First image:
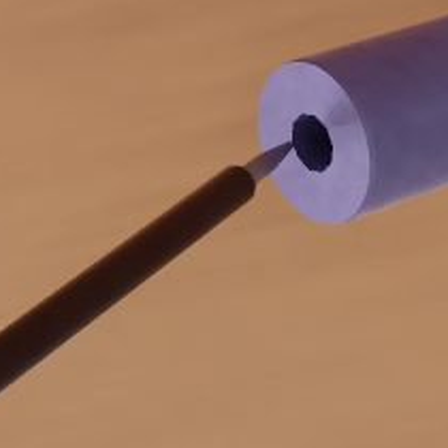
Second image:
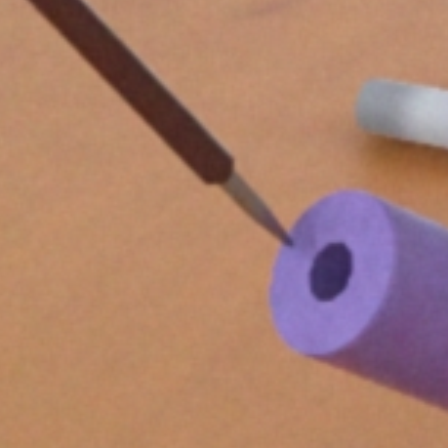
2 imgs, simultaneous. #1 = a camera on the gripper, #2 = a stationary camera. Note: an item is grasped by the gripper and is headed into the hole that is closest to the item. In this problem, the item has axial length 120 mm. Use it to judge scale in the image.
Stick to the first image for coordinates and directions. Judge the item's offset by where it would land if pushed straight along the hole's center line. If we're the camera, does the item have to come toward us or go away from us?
away from us
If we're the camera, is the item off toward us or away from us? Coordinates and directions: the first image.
toward us
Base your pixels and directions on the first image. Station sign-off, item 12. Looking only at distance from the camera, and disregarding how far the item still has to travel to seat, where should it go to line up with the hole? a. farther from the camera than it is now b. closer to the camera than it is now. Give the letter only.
a
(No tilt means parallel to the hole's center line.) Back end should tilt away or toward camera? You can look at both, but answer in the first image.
away
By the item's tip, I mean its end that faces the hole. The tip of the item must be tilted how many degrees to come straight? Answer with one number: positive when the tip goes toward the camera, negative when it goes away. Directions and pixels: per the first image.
+20°
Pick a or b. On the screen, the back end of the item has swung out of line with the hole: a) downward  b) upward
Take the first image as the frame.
a
